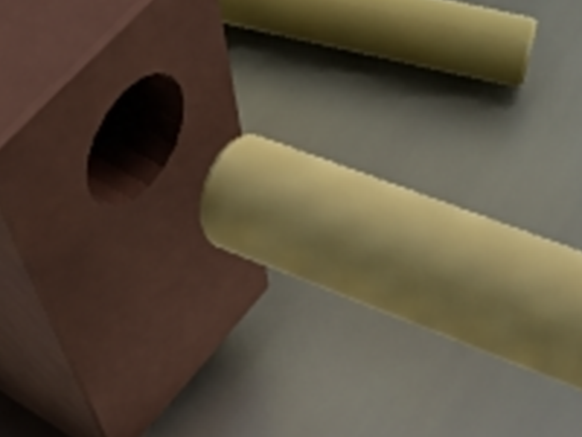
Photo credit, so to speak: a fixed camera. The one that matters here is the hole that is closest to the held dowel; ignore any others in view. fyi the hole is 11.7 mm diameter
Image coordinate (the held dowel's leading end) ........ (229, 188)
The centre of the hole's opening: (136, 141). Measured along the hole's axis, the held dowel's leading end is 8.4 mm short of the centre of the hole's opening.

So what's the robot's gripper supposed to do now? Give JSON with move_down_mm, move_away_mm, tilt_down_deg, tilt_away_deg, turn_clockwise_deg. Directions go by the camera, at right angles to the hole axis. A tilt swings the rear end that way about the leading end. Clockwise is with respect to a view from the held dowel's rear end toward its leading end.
{"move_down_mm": 0.3, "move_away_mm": -1.5, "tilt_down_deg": 8, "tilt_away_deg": 2, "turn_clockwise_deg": 0}
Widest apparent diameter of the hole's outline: 149 px
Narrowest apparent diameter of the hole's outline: 76 px
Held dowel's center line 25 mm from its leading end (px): (519, 297)
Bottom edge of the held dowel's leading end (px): (207, 242)
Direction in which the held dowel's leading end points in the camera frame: [-0.87, -0.35, 0.34]
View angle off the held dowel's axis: 62.0°
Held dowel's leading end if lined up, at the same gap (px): (220, 187)
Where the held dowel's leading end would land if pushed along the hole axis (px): (147, 142)
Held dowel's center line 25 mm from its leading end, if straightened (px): (501, 339)
